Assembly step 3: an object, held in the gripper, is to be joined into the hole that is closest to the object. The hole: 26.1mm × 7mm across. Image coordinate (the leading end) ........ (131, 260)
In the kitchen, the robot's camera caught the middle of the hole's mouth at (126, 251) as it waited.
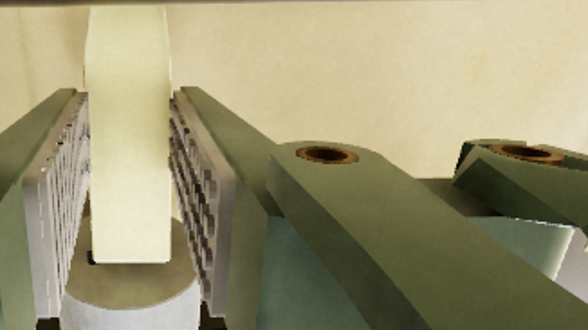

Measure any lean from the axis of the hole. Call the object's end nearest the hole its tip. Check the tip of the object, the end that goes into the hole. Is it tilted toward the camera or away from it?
Toward the camera
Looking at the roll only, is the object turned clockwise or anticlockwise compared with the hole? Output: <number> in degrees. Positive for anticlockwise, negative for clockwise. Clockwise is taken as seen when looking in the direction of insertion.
-13.5
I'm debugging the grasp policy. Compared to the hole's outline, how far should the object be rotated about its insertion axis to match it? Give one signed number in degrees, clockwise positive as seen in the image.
-13.5°
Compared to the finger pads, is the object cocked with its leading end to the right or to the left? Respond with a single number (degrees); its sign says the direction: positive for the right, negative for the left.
+0.4
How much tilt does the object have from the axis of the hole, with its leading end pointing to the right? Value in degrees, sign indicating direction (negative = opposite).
-1.1
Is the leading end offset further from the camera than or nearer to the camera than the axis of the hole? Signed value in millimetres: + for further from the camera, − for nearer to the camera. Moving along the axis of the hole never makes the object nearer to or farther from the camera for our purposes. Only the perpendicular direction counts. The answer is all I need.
-8.3
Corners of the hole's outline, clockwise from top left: (84, 251), (163, 237), (169, 251), (87, 265)
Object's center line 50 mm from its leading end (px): (128, 88)
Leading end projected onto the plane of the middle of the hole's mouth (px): (131, 268)
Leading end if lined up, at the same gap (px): (126, 243)
